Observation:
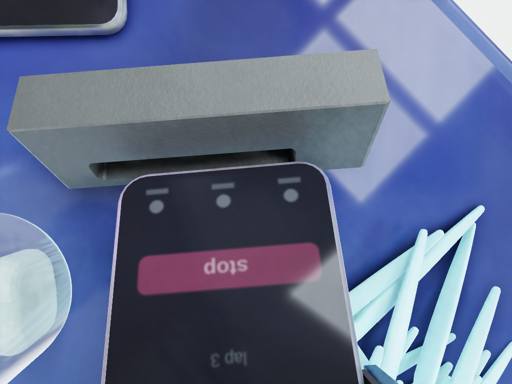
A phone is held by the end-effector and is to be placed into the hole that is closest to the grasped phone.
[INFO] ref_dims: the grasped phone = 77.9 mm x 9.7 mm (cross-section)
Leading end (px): x=223, y=171
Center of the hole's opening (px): x=194, y=164
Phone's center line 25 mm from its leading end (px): x=226, y=233
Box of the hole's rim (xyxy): [85, 148, 296, 180]
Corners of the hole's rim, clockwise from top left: x=85, y=163, x=296, y=148, x=294, y=165, x=99, y=180
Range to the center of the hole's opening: 16.3 cm
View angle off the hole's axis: 60°
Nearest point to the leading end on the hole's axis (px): x=193, y=180
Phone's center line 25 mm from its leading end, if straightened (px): x=225, y=233
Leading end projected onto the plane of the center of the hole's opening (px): x=223, y=155
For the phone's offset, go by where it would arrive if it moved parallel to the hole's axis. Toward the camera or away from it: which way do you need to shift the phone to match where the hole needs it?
Away
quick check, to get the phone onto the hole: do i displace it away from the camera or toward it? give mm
away from the camera, 7.4 mm
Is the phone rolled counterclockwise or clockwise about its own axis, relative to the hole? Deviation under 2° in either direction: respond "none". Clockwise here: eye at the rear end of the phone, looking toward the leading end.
none
